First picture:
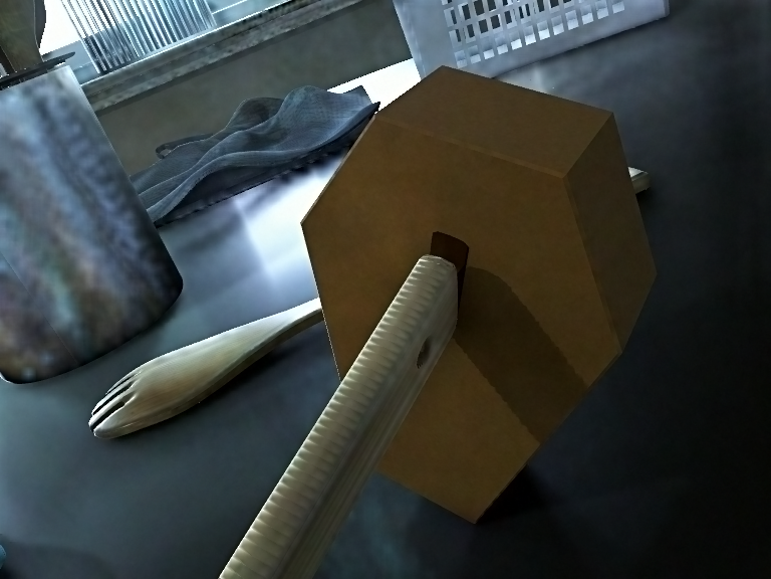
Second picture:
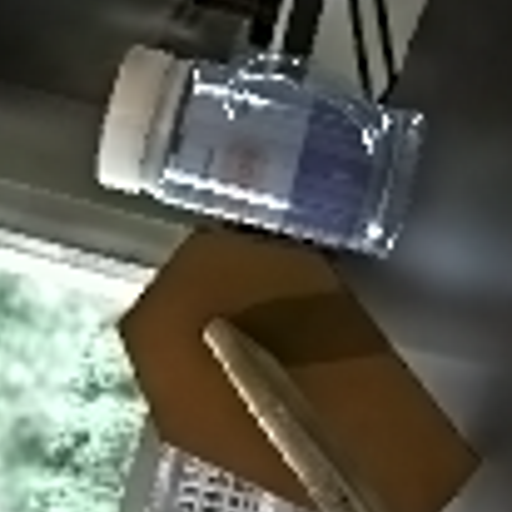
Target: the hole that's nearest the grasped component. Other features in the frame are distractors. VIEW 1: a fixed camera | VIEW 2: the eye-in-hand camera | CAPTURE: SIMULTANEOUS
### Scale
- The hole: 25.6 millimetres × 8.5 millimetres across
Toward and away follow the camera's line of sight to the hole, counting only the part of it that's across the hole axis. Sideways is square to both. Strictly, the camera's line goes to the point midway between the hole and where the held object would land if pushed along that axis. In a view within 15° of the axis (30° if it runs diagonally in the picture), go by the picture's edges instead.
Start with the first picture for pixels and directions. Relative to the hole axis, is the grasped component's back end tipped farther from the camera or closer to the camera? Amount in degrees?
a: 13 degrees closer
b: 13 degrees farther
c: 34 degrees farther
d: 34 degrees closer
b
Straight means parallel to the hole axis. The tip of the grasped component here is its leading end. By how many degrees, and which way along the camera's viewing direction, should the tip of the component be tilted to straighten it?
13° away from the camera
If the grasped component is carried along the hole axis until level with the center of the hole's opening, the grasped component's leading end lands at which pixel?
(450, 279)
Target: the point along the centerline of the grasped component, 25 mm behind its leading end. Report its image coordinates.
(386, 377)
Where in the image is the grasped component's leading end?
(444, 286)
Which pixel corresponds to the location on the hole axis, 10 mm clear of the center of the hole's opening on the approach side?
(423, 309)
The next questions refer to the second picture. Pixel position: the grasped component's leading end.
(237, 343)
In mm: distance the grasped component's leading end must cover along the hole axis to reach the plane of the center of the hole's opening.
2.6 mm
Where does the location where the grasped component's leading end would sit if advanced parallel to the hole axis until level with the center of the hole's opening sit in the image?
(238, 342)
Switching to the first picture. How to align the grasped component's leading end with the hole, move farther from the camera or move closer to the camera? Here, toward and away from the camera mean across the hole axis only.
Farther
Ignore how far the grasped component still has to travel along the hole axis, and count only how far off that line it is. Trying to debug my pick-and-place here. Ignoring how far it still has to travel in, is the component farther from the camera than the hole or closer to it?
Closer
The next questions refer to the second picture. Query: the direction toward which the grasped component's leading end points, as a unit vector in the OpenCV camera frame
[-0.33, -0.14, 0.94]
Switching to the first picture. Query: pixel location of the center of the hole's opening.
(444, 283)
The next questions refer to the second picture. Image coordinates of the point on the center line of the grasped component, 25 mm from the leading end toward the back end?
(252, 369)
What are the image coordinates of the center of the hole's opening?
(239, 348)
